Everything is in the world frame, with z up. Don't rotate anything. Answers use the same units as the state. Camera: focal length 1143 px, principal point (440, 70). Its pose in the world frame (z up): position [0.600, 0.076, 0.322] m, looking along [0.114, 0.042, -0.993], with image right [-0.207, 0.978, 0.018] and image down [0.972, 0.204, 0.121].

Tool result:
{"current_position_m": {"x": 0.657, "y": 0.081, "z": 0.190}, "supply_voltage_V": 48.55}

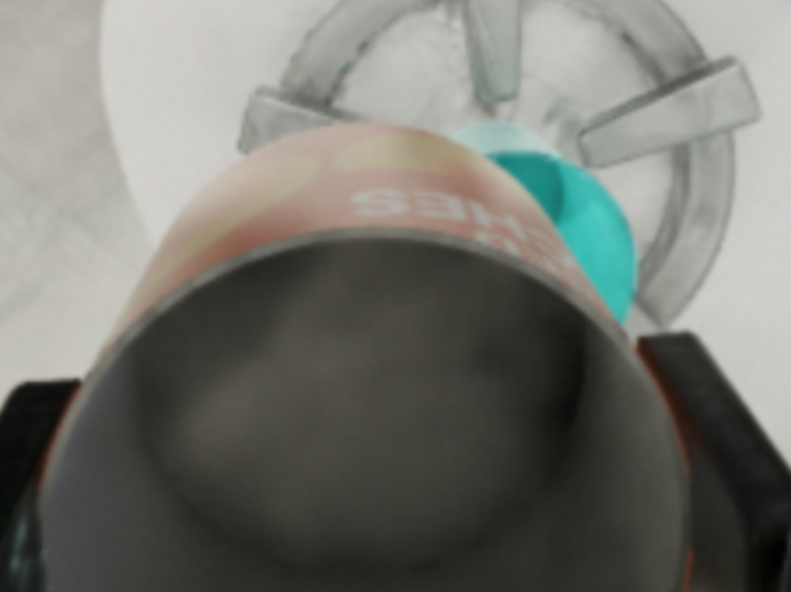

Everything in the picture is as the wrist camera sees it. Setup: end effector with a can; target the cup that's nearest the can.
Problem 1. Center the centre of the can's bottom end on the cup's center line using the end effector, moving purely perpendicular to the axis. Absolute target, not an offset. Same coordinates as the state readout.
{"x": 0.659, "y": 0.109, "z": 0.190}
